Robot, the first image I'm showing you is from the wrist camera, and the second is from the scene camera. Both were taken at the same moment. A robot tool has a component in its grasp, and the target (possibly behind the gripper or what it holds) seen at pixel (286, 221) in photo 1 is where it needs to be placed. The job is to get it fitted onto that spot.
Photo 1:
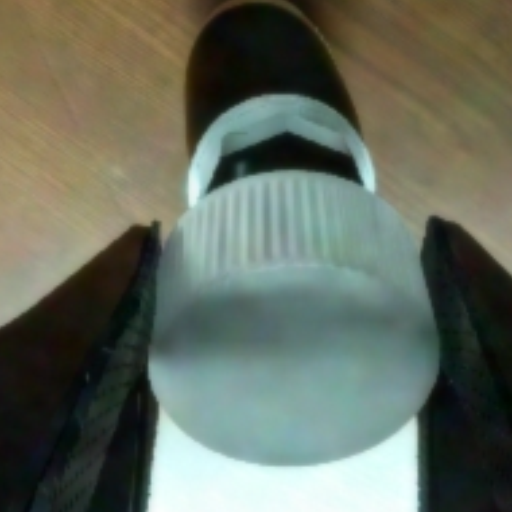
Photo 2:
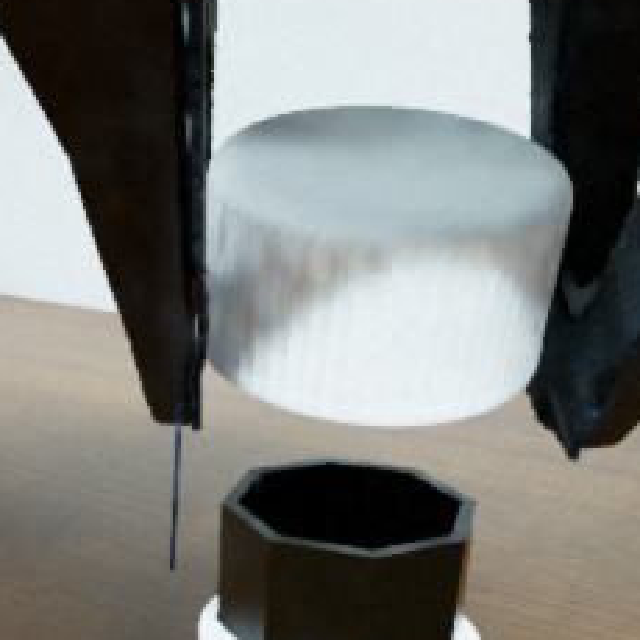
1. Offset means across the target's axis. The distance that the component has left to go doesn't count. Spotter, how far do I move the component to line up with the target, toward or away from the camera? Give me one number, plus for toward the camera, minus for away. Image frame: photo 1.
+1.6 mm
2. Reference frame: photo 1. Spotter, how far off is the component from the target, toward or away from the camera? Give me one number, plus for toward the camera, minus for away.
-1.6 mm
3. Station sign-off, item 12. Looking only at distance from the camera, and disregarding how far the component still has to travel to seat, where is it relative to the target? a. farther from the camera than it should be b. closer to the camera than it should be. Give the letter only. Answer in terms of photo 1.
a
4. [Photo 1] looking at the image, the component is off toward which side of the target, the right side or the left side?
the left side
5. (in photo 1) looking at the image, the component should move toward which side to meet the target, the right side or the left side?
the right side
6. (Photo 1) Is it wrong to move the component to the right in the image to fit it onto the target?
No
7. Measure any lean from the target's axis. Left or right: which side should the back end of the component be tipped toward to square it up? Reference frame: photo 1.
Right
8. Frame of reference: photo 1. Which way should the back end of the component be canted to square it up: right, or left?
It should be canted right.
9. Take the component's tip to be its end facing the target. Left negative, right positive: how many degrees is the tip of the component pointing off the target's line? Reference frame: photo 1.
2°
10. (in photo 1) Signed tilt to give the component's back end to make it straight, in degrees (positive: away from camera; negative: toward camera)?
-14°
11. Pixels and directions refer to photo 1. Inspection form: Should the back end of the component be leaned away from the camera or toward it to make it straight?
The back end should be leaned 14° toward the camera.
